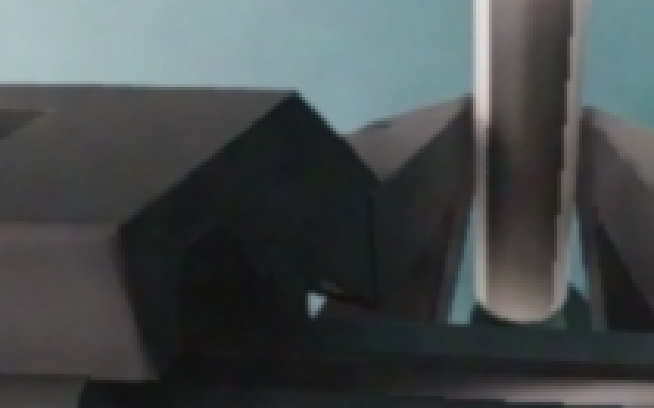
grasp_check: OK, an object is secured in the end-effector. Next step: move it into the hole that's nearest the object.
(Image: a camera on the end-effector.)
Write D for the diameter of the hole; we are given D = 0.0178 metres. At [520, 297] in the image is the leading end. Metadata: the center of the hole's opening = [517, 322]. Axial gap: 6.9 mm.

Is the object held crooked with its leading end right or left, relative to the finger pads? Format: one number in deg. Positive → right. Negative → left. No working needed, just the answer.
0
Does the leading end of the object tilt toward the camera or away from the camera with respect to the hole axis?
toward
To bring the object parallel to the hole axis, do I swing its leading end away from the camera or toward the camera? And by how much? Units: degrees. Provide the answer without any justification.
away, 13°
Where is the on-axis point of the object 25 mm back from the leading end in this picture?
[527, 172]
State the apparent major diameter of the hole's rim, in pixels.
97 px
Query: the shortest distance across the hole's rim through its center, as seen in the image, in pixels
75 px
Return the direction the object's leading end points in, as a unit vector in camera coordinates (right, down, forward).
[-0.03, 0.87, 0.50]
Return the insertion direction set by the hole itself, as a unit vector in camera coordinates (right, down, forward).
[-0.03, 0.73, 0.68]
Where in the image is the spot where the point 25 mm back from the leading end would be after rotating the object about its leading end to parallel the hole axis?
[528, 192]
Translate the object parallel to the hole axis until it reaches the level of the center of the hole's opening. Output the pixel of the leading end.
[519, 321]
